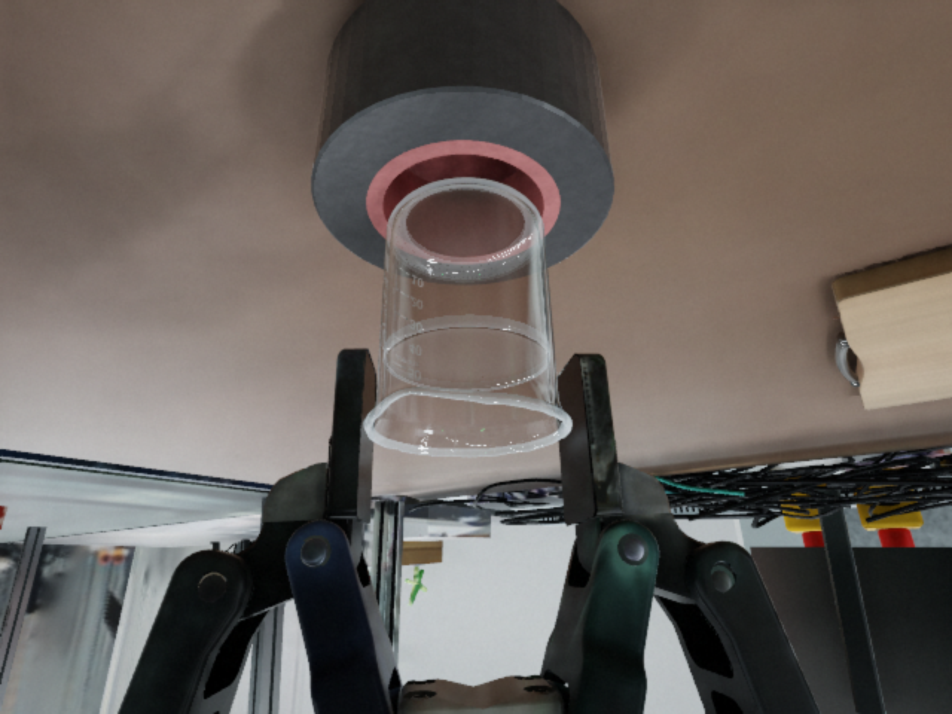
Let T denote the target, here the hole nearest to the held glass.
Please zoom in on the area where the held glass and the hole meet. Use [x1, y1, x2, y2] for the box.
[270, 120, 700, 550]
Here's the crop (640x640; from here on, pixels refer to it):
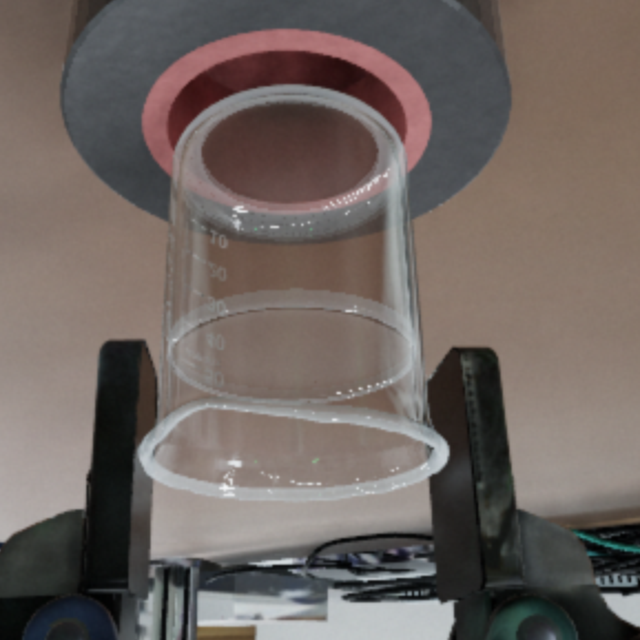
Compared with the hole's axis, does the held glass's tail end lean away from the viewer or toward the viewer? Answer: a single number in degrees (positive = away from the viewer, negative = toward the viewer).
-1
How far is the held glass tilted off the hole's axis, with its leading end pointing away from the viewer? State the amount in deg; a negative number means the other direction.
1
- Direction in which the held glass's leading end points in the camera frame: [-0.02, -0.92, 0.40]
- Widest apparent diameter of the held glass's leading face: 214 px
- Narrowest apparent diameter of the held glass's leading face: 136 px
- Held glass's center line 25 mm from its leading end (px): (291, 270)
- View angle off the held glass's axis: 52°
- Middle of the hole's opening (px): (287, 137)
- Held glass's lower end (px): (290, 154)
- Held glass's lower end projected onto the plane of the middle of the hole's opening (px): (290, 144)
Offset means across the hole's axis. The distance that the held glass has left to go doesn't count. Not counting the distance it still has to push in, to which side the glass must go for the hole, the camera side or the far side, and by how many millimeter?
To the camera side, 2.0 mm.
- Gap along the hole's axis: 2.3 mm
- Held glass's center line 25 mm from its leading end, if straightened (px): (290, 272)
